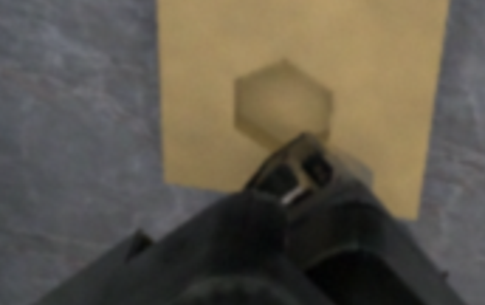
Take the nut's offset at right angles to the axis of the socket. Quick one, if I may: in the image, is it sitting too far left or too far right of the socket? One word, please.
right
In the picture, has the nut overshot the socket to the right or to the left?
It has overshot to the right.
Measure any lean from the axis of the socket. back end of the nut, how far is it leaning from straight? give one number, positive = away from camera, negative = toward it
+8°
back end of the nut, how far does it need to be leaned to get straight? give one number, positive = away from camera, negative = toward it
-8°
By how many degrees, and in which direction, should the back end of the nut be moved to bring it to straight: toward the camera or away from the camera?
8°, toward the camera
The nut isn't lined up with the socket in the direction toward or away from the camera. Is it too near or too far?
Too far
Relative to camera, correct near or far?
Near
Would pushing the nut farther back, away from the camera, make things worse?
Yes
